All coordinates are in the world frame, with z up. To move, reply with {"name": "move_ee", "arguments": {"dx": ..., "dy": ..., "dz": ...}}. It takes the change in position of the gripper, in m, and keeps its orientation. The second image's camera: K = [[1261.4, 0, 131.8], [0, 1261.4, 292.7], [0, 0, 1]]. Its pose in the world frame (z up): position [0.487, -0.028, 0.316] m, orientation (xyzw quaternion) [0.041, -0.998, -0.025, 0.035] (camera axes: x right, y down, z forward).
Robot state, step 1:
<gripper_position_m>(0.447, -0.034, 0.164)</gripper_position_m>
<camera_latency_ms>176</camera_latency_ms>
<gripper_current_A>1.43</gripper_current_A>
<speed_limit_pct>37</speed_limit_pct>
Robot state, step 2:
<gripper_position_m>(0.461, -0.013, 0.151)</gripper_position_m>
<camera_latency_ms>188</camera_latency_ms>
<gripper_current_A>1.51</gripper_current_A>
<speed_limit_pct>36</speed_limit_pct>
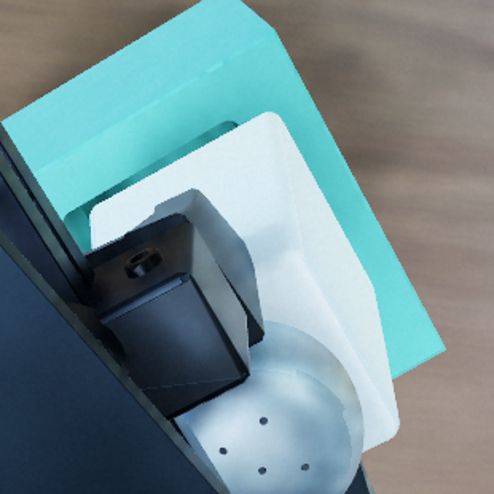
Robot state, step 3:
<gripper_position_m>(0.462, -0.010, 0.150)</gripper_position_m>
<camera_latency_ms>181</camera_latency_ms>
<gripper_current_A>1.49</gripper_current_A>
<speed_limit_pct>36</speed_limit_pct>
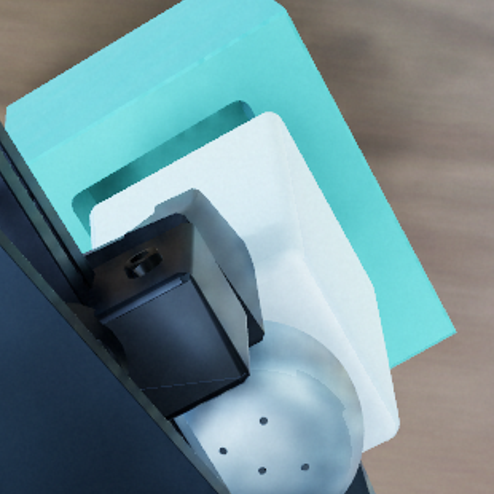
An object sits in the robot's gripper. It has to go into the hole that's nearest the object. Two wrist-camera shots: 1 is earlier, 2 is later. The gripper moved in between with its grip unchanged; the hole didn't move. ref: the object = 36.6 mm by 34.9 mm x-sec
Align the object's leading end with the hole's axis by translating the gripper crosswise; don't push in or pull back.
{"name": "move_ee", "arguments": {"dx": 0.002, "dy": 0.003, "dz": -0.001}}
